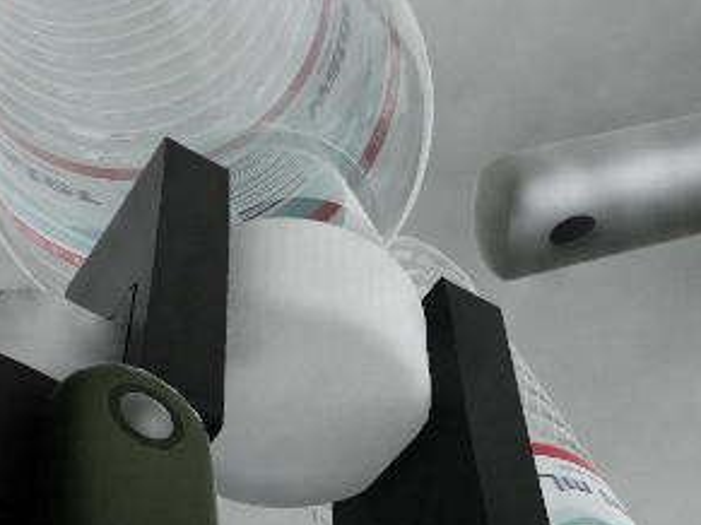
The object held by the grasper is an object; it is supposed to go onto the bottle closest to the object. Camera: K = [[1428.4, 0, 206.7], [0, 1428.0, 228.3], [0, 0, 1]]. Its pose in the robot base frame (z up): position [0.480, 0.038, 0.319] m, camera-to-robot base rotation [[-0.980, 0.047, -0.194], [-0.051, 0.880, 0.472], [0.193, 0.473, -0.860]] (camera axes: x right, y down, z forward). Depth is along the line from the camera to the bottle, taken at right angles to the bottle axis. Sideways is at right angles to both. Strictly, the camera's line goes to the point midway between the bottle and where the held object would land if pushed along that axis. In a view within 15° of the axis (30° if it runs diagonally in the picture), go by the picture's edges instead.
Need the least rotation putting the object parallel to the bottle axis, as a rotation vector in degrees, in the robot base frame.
[8, -13, 0]
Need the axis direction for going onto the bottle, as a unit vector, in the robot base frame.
[0.00, 0.00, -1.00]
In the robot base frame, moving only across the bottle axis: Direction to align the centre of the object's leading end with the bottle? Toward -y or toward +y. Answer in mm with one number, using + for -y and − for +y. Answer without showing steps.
-2.9
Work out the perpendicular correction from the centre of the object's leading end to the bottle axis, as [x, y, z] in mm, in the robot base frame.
[-3.2, 2.9, 0.0]
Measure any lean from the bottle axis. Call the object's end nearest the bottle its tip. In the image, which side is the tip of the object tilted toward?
Right
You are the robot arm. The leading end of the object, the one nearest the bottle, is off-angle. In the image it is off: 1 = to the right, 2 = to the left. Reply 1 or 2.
1
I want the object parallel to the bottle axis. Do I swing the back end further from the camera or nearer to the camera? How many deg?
nearer, 1.3°
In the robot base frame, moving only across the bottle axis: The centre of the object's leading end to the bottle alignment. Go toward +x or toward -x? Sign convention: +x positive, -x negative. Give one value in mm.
-3.2
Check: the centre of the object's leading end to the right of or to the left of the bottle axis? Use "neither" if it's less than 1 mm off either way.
left
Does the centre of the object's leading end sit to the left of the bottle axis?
yes
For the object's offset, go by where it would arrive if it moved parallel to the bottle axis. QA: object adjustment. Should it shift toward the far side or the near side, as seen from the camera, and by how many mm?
Far side, 4.0 mm
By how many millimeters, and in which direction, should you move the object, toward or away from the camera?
4.0 mm away from the camera
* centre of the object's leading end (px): (282, 333)
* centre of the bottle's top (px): (261, 247)
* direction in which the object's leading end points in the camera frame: [0.05, -0.58, 0.81]
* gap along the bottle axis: 22.3 mm
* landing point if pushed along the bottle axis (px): (234, 225)
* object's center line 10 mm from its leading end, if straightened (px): (308, 391)
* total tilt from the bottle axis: 15.5°
